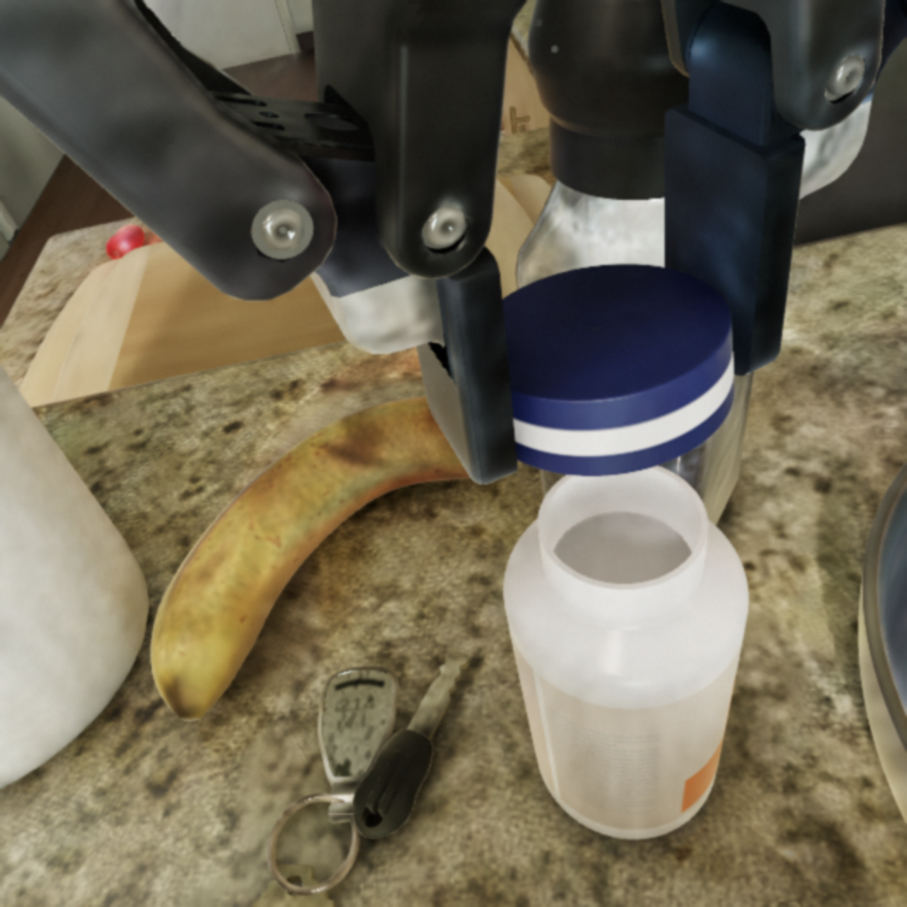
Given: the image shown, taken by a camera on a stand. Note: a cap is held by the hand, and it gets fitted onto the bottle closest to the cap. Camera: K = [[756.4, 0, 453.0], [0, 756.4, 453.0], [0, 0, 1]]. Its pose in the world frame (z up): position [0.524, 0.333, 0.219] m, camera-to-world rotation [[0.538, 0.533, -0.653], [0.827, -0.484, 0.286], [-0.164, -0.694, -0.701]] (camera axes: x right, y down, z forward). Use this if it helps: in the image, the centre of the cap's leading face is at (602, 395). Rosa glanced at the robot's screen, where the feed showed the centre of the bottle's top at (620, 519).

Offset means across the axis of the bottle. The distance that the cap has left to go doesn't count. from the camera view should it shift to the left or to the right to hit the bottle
to the right
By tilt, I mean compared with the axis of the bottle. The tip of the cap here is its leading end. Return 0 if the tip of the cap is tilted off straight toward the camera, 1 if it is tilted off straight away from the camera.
0
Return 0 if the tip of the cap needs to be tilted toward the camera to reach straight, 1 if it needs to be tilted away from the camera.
1
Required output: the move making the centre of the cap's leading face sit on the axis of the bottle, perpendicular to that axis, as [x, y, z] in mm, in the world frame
[2.3, 1.3, 0.0]
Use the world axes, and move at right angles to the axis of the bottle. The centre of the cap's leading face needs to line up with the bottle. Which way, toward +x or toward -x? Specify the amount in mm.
2 mm +x
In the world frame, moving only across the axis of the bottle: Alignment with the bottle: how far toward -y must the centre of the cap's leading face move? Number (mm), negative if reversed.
-1
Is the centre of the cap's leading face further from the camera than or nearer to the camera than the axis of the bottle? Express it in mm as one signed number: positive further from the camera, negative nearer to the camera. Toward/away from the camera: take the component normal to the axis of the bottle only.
1
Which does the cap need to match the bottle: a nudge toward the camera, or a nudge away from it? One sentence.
It needs a nudge toward the camera.
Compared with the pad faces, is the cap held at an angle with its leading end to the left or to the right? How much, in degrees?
1° left
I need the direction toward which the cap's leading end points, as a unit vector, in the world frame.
[0.11, -0.02, -0.99]
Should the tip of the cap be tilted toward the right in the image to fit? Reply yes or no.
no
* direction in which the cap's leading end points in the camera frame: [0.21, 0.76, 0.62]
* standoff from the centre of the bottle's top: 31 mm
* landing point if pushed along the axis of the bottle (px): (607, 516)
